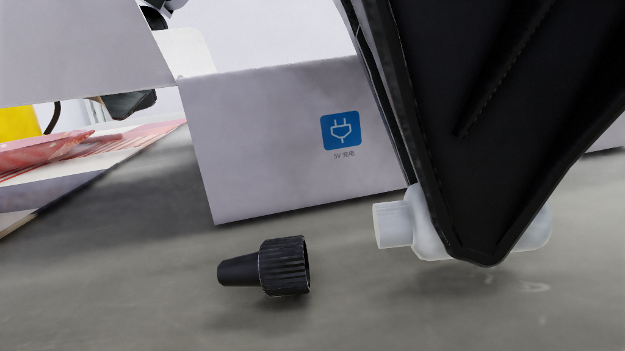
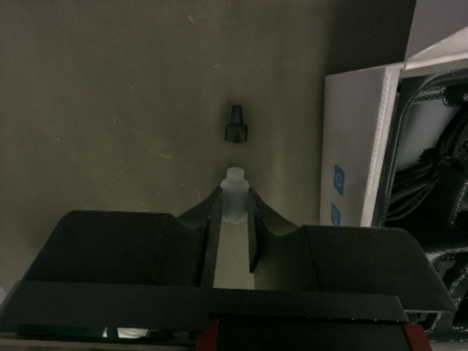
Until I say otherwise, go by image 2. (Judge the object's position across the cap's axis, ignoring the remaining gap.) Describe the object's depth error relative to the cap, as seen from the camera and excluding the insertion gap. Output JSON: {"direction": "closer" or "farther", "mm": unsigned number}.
{"direction": "closer", "mm": 8}
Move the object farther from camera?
Yes
